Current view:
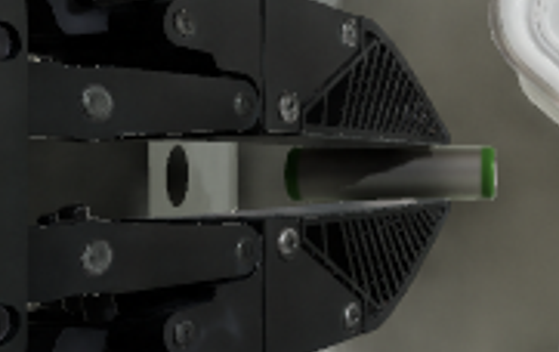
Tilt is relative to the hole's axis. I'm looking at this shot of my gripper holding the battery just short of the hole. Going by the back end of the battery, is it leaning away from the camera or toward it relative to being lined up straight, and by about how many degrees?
Toward the camera, 4°
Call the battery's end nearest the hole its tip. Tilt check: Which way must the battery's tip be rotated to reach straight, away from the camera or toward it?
The tip must be rotated 4° toward the camera.
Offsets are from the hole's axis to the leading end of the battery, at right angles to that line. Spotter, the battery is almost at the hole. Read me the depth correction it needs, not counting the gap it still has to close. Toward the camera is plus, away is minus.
+4.9 mm
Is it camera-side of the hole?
No.
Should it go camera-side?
Yes.
